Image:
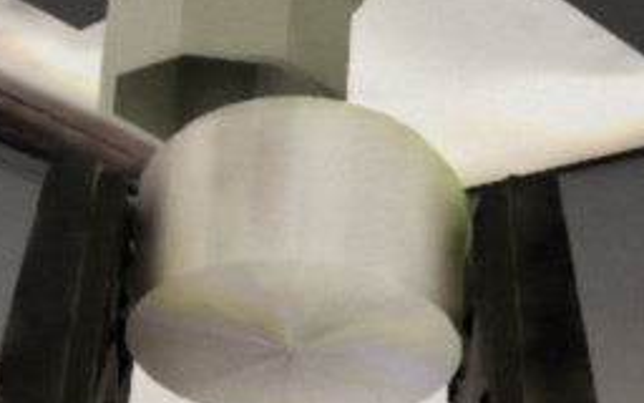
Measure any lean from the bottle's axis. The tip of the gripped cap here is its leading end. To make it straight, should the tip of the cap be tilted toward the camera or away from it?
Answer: The tip should be tilted 12° toward the camera.

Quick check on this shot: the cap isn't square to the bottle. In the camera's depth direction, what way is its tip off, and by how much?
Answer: Away from the camera, 12°

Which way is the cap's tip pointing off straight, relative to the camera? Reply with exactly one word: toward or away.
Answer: away

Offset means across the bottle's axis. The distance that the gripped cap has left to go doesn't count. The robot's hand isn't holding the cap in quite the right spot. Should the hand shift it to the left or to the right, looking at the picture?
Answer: It should shift it to the left.

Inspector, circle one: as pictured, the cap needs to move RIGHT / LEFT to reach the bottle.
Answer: Left

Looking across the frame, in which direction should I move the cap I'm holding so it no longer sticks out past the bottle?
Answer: To the left.
